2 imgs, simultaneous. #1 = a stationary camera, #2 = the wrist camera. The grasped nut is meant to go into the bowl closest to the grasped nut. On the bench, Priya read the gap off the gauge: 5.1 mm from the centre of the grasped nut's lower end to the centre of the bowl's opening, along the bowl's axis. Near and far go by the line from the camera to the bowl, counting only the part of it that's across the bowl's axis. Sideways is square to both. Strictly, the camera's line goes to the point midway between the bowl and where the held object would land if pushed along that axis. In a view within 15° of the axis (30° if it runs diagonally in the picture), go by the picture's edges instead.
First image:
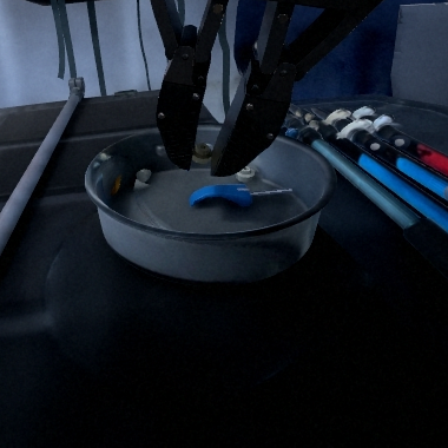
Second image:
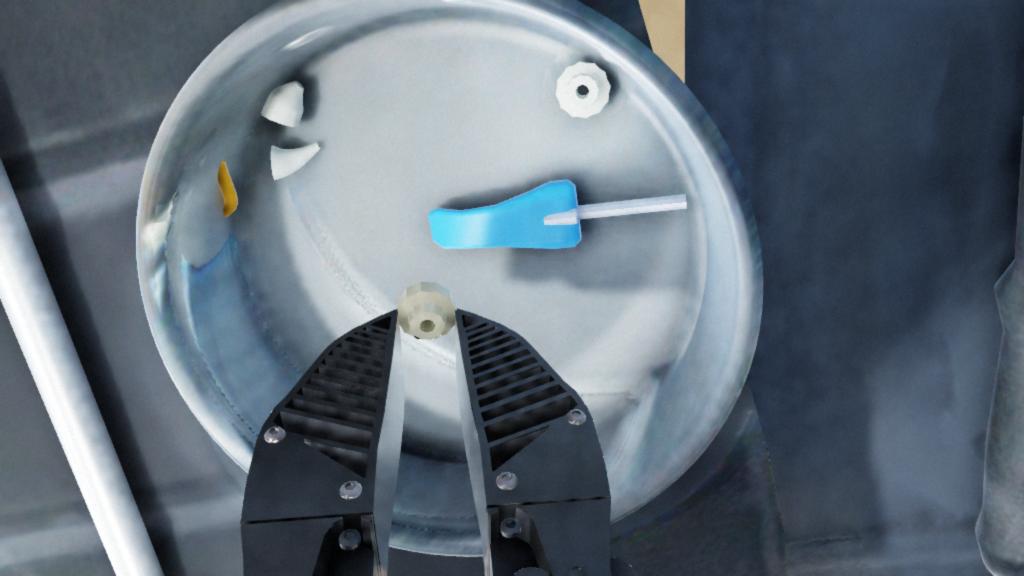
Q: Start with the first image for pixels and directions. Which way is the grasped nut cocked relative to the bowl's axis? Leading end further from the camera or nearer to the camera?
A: Further
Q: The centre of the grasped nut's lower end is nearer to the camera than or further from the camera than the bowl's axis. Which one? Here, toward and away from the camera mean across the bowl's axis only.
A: Further
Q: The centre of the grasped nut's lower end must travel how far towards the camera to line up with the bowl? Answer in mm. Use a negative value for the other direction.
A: 1.1
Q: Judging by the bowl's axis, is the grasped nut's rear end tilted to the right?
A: Yes
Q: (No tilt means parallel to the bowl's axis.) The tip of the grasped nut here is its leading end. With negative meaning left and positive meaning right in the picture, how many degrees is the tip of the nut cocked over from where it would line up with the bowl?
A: -12.3°
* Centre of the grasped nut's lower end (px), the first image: (200, 157)
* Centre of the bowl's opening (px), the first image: (201, 164)
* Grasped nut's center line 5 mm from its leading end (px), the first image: (201, 151)
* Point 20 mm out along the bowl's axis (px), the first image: (201, 137)
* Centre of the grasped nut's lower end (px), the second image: (426, 304)
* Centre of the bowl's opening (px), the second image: (435, 300)
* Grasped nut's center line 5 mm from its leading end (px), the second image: (427, 316)
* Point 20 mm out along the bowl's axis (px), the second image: (416, 331)
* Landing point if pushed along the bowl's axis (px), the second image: (431, 296)
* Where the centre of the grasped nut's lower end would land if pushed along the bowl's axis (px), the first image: (200, 163)
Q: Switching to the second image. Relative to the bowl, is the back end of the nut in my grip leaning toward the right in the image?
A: Yes
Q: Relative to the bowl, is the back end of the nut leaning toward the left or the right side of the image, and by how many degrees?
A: Toward the right side, 18.3 degrees
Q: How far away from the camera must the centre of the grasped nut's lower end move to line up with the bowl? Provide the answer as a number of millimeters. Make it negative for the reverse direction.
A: 0.4
